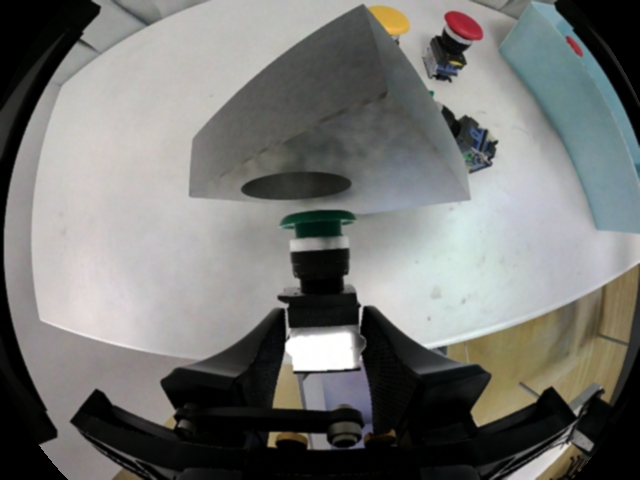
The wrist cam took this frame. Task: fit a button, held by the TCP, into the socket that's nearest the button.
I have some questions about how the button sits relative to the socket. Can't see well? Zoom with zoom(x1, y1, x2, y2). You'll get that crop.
zoom(170, 110, 470, 410)
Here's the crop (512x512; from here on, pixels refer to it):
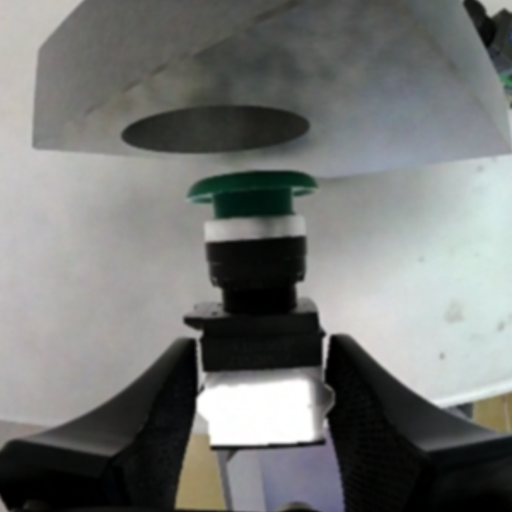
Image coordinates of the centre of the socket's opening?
[215, 134]
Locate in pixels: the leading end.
[252, 176]
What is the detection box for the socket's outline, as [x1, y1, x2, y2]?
[120, 105, 309, 153]
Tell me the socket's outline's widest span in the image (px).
189
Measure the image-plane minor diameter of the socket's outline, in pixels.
47
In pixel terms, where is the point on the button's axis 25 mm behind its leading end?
[257, 263]
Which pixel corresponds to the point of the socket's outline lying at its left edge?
[124, 142]
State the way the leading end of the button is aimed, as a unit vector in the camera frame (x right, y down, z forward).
[-0.06, -1.00, 0.03]
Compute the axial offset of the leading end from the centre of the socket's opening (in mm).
6.9
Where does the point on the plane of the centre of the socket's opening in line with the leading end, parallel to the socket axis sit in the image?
[251, 153]
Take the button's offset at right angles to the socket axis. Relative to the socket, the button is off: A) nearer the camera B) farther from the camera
B
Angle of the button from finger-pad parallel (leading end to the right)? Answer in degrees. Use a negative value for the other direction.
-3
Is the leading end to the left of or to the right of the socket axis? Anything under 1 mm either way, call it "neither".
Right
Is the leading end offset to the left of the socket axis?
No
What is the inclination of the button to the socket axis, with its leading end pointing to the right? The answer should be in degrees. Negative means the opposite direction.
0
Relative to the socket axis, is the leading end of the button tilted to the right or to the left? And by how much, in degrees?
0°
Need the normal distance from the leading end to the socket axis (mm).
26.8
